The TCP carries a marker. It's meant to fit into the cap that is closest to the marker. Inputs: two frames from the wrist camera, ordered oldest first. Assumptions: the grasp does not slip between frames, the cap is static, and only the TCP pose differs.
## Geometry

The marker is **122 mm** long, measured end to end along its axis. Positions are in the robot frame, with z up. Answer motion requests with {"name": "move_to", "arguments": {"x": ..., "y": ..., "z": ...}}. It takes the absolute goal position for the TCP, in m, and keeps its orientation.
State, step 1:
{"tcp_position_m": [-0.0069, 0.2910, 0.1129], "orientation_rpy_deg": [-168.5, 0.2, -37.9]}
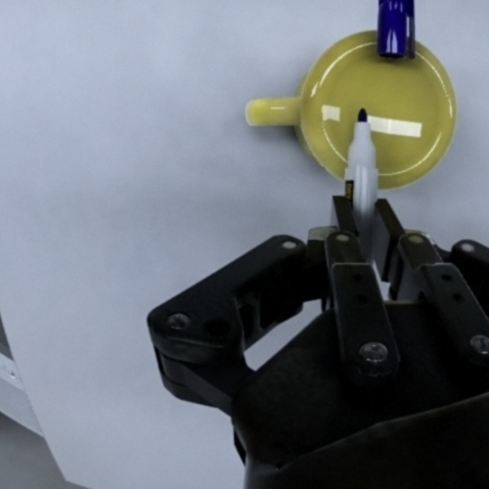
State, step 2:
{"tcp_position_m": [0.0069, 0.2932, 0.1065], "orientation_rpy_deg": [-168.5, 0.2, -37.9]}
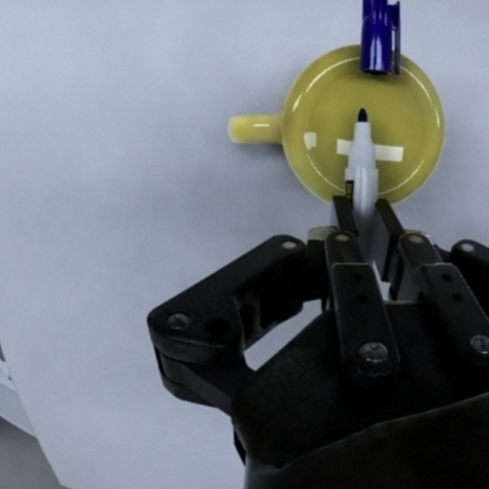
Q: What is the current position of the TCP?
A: [0.0069, 0.2932, 0.1065]
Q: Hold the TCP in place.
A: {"name": "move_to", "arguments": {"x": 0.0069, "y": 0.2932, "z": 0.1065}}
